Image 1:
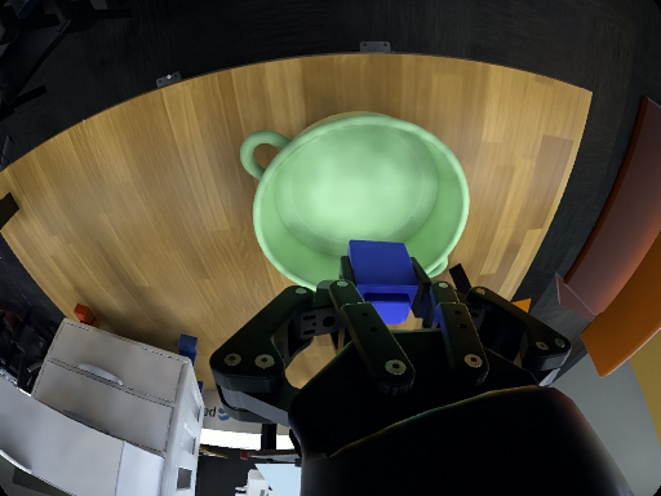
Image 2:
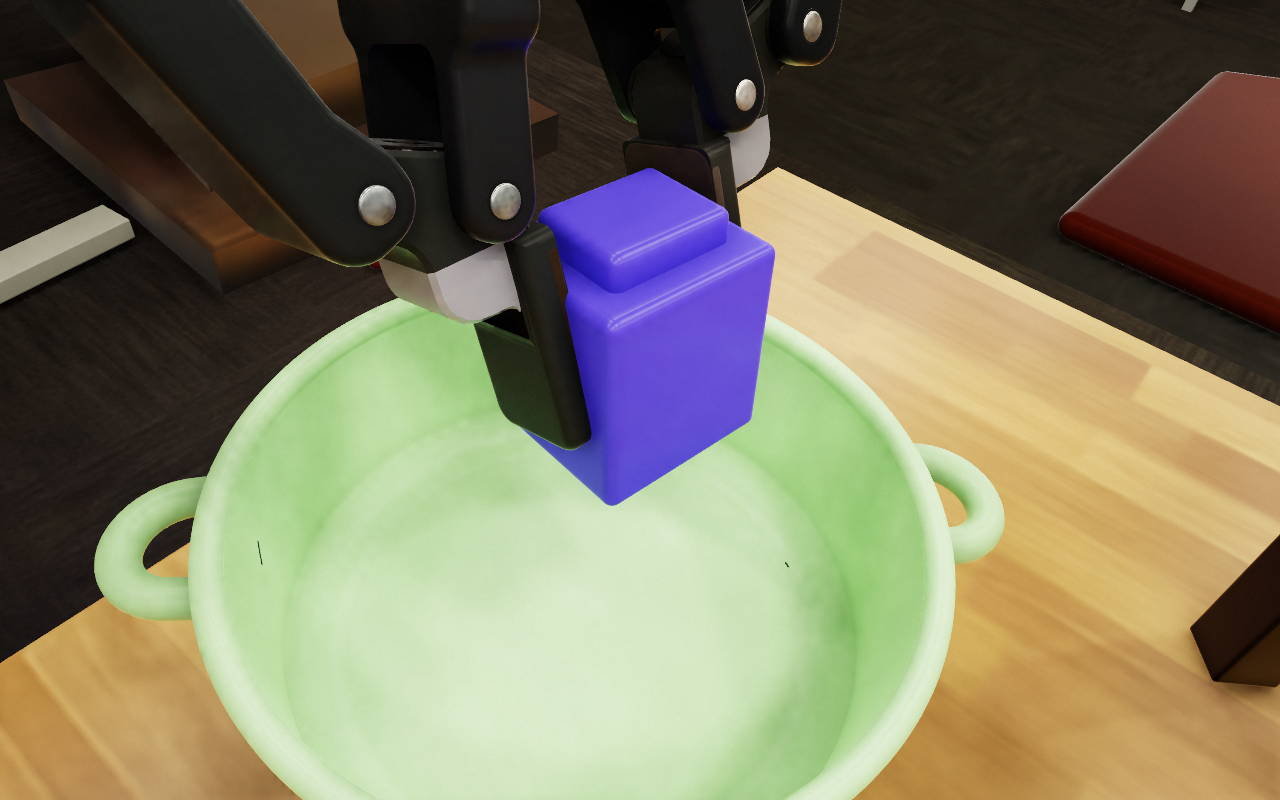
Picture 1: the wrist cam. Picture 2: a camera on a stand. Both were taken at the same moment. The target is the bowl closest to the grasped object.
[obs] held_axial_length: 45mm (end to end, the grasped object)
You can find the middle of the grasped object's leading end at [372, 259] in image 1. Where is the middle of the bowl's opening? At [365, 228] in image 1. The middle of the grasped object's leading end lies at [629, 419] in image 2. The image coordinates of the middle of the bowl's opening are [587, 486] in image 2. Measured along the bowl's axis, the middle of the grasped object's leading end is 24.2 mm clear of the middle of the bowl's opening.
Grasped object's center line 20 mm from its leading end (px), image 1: [377, 281]
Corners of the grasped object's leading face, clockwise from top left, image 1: [348, 238], [404, 241], [393, 278], [342, 276]
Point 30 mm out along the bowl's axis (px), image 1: [371, 258]
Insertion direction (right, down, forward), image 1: [-0.04, -0.67, 0.74]
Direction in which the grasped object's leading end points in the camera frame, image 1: [-0.03, -0.60, 0.80]
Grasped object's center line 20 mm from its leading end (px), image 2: [631, 336]
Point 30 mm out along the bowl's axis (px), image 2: [595, 383]
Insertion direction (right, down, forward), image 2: [-0.09, 0.71, 0.70]
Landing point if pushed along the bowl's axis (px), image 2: [619, 500]
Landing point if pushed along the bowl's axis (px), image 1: [367, 236]
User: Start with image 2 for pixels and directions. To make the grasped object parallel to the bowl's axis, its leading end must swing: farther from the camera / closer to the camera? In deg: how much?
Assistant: 3 degrees farther
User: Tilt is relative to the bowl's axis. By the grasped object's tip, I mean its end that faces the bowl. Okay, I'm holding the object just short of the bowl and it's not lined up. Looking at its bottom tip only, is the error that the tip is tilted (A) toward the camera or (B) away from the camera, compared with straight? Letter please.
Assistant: A
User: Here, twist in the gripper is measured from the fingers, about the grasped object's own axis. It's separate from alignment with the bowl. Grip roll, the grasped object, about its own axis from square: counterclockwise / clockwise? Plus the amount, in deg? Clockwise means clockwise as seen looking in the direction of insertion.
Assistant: 3 degrees clockwise
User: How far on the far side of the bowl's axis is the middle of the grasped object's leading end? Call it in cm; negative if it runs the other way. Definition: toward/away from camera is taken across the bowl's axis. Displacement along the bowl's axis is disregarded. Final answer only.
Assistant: -0.29
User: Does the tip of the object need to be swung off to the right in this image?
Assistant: No.
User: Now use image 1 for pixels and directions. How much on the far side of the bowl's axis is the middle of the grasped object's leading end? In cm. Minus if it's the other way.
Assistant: +0.75
